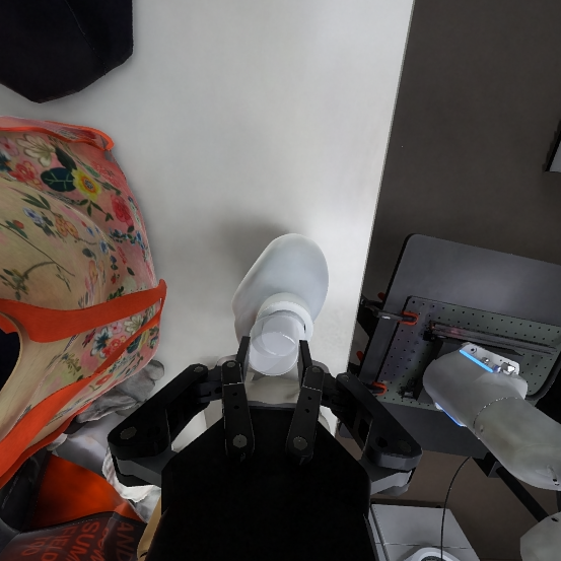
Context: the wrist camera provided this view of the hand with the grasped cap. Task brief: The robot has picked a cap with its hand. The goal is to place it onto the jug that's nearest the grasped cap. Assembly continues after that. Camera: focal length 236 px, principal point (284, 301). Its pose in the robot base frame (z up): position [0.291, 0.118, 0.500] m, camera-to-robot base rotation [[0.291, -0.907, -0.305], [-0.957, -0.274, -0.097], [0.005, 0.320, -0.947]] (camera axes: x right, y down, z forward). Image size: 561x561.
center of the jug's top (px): (283, 335)
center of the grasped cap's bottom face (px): (274, 337)
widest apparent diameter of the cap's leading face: 50 px
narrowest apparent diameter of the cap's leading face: 43 px
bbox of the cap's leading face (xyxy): [249, 314, 299, 358]
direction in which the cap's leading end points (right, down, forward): [-0.01, -0.39, 0.92]
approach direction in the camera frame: [0.00, -0.32, 0.95]
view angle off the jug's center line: 27°
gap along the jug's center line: 0.0033 m
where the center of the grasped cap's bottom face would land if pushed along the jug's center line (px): (274, 335)
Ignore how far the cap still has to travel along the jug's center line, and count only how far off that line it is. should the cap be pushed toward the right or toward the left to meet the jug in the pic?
toward the right
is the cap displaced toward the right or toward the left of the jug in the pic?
toward the left
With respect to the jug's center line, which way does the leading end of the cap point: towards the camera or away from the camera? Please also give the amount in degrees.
towards, 4°
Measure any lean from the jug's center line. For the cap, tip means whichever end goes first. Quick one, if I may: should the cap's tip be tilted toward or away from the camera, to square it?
Away
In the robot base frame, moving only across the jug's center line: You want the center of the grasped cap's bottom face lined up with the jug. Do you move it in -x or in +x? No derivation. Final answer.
+x
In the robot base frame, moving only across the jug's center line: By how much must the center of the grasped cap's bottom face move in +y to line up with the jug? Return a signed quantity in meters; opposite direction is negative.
-0.0075
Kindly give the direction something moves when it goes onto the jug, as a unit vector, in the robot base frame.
[0.00, 0.00, -1.00]
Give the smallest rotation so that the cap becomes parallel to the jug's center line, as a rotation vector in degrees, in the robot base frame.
[-1, 4, 0]
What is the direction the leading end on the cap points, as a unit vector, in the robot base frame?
[0.07, 0.02, -1.00]
